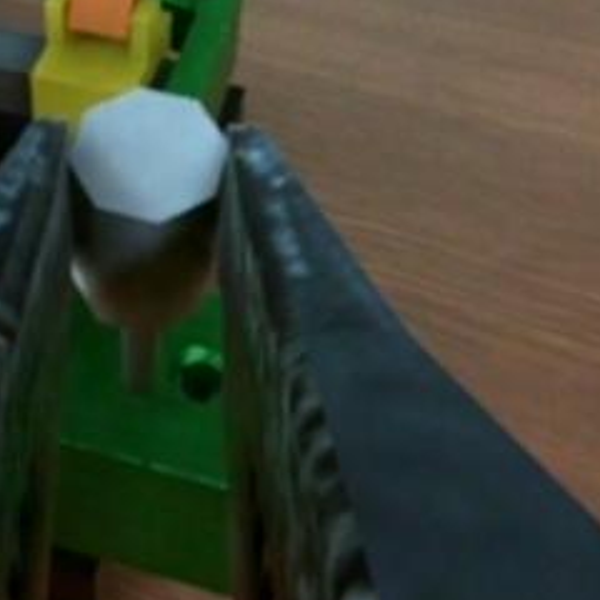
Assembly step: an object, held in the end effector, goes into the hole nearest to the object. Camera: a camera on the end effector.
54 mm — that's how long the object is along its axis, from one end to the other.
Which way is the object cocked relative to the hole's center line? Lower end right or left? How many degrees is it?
Left, 1°
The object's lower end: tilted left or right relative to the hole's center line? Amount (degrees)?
Left, 1°
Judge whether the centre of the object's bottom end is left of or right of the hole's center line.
Left
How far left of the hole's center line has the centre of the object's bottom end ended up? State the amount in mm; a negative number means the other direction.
7.8
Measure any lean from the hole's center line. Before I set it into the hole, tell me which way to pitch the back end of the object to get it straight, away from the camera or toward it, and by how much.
Away from the camera by 10°
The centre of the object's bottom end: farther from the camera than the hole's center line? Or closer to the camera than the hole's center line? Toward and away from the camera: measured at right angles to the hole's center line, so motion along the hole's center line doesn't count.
Closer
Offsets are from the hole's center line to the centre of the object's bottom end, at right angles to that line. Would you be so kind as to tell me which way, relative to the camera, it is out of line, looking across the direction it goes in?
Toward the camera
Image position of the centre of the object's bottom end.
(138, 392)
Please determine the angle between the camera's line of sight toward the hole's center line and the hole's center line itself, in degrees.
34°
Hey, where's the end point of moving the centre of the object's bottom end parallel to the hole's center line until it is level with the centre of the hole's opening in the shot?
(138, 399)
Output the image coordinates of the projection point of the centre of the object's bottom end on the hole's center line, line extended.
(199, 368)
